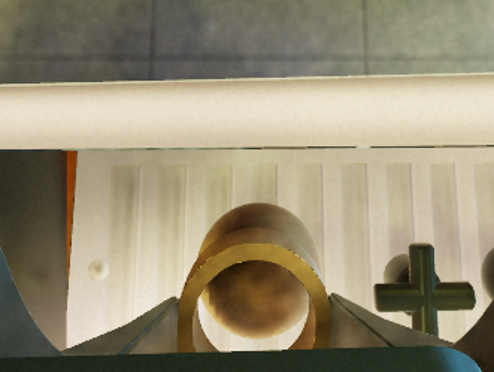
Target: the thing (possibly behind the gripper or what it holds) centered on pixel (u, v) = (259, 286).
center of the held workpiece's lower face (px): (253, 302)
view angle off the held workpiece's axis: 20 degrees
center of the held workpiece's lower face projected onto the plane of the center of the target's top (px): (253, 299)
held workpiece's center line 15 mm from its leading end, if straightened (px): (254, 321)
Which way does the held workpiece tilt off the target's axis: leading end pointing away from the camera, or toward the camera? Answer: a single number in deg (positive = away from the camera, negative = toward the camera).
-3
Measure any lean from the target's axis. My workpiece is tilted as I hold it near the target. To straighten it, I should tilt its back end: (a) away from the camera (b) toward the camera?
b
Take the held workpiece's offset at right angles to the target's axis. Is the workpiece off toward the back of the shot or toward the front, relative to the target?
Toward the back
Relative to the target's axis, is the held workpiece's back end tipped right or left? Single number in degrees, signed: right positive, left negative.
0
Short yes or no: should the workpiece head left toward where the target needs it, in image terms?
No
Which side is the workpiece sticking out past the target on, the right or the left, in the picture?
left
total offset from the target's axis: 3.9 mm
